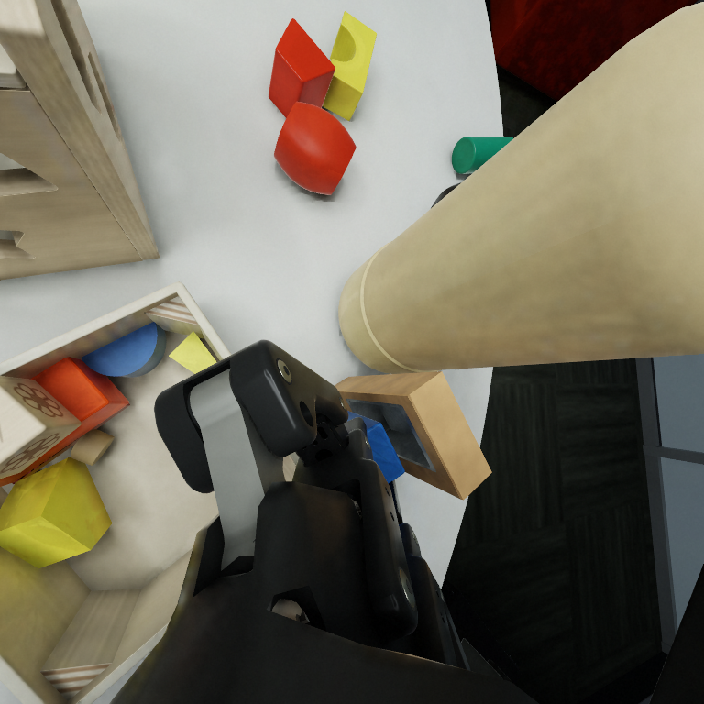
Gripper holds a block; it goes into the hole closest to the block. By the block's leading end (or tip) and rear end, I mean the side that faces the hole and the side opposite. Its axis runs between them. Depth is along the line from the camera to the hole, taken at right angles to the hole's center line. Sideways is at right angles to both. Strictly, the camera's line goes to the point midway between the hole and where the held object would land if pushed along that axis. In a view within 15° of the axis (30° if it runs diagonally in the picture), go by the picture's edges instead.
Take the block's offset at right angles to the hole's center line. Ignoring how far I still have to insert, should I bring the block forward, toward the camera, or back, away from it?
I should bring it forward.

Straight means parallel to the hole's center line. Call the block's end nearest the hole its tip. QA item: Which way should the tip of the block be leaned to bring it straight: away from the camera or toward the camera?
The tip should be leaned 4° away from the camera.

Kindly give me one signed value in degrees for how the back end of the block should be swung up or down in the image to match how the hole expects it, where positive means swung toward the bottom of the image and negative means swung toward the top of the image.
+4°
